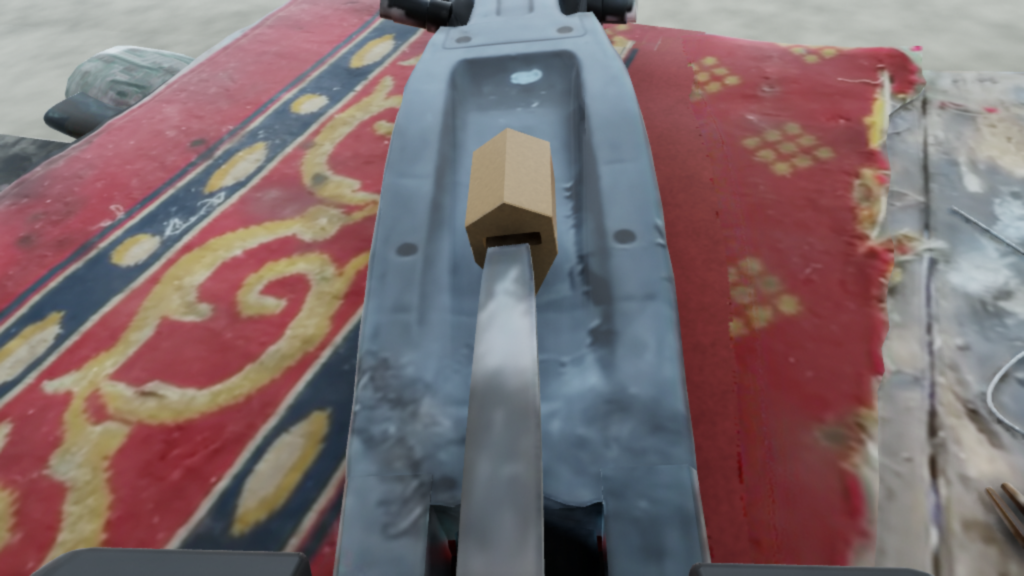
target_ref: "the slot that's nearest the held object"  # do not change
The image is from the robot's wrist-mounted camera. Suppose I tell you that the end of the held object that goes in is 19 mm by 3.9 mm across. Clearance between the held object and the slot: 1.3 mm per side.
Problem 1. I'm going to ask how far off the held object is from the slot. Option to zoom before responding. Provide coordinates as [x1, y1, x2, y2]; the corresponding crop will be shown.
[390, 210, 670, 490]
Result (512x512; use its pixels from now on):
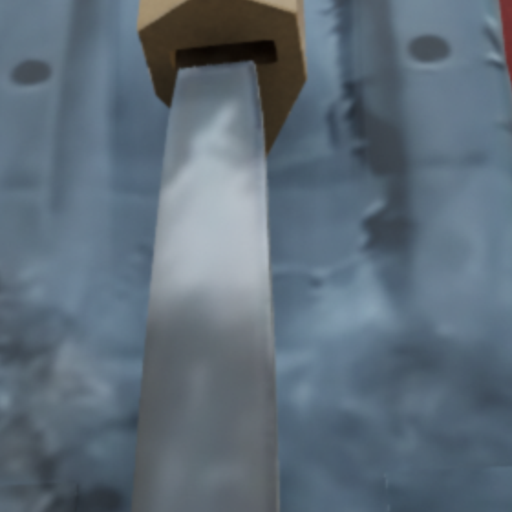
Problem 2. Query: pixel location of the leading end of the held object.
(217, 67)
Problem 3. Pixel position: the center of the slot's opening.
(223, 56)
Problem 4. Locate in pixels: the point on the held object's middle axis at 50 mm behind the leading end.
(210, 292)
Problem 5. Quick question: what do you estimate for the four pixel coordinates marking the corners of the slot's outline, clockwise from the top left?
(167, 50), (274, 38), (278, 62), (174, 74)
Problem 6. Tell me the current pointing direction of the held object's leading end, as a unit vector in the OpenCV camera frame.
[0.02, -0.78, 0.62]
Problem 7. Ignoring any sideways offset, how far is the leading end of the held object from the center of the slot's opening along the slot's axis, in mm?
8.9 mm
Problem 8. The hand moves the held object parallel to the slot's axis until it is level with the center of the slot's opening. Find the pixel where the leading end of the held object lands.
(218, 37)
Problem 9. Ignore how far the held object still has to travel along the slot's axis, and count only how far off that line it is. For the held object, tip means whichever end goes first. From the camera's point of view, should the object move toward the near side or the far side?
Toward the far side.
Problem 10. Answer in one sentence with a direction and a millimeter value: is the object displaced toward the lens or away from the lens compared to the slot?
It is displaced 5.1 mm toward the lens.
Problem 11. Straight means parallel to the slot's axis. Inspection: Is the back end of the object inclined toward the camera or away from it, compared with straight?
The back end is inclined 5.3° away from the camera.
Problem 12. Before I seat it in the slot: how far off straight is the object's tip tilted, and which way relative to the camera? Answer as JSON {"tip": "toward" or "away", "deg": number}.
{"tip": "toward", "deg": 5.3}
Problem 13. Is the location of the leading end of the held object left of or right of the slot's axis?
Left
